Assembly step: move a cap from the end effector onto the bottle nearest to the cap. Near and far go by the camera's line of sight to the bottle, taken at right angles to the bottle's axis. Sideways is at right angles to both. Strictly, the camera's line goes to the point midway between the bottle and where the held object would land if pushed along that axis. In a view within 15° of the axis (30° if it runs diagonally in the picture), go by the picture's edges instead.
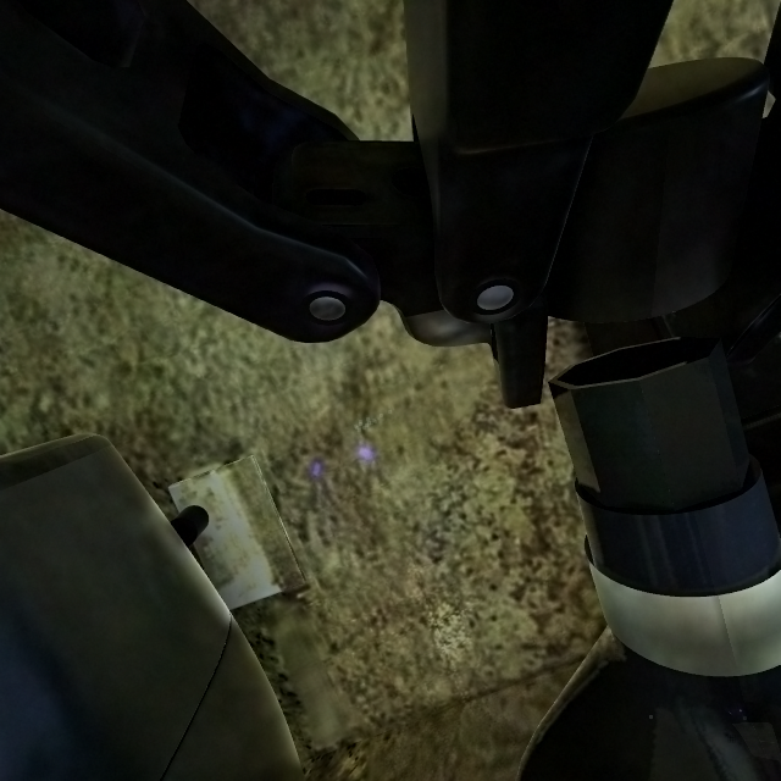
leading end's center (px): (611, 271)
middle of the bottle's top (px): (627, 361)
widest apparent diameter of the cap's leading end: 218 px
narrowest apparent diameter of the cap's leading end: 92 px
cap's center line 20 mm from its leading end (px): (615, 142)
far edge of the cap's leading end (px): (611, 232)
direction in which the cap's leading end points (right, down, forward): [0.28, 0.75, 0.60]
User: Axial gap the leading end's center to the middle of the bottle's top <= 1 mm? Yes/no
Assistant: no
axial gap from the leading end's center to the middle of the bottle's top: 1.6 cm
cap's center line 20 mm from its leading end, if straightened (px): (579, 152)
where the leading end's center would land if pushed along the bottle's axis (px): (635, 358)
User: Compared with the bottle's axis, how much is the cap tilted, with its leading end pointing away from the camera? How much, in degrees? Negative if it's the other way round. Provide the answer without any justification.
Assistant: 26
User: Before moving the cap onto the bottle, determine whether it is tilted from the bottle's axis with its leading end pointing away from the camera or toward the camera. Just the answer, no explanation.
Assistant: away
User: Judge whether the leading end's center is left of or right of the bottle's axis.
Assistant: right
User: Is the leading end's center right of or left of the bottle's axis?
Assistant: right
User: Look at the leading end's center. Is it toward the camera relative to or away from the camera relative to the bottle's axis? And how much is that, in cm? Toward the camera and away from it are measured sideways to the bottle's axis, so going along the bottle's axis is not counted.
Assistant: away, 0.1 cm
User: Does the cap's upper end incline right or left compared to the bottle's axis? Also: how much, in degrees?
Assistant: right, 13 degrees
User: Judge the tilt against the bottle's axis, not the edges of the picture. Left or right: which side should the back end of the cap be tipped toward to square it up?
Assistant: Left
